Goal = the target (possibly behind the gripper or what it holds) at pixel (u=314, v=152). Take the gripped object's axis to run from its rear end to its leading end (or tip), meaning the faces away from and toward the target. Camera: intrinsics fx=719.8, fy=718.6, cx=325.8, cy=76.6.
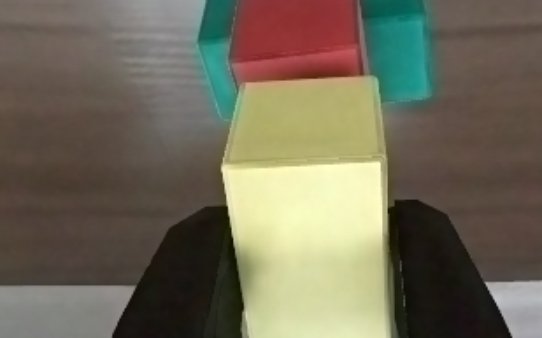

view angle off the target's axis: 45.7°
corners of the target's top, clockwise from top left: (224, 60), (361, 43), (388, 226), (278, 237)

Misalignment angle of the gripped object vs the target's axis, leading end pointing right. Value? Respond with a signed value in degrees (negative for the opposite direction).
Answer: +0.1
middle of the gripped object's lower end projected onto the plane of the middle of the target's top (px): (317, 152)
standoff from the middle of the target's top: 14 mm

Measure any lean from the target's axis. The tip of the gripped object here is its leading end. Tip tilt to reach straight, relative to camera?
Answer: 9.9° toward the camera.

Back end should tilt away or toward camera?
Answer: away

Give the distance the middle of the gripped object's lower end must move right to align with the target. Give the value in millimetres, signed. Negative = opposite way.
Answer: -1

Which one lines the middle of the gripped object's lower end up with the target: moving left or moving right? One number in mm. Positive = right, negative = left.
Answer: -1
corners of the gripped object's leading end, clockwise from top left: (238, 81), (377, 74), (382, 291), (267, 296)

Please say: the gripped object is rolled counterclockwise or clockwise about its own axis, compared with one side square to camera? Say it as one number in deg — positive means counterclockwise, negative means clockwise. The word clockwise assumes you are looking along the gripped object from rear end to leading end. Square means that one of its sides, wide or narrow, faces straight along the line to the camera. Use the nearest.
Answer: +3.9
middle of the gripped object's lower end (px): (317, 195)
